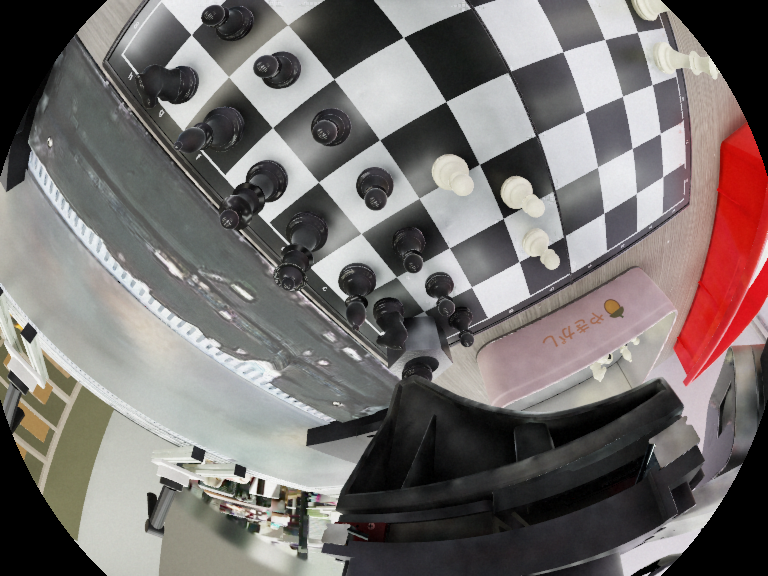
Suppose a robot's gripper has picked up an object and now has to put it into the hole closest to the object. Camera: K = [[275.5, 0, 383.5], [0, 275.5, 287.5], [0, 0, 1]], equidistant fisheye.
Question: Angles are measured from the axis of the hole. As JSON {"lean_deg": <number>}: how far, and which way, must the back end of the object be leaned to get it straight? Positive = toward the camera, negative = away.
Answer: {"lean_deg": -11}
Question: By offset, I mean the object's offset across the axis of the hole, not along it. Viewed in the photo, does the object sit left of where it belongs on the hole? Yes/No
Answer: Yes
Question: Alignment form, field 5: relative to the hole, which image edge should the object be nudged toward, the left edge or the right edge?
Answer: Right edge
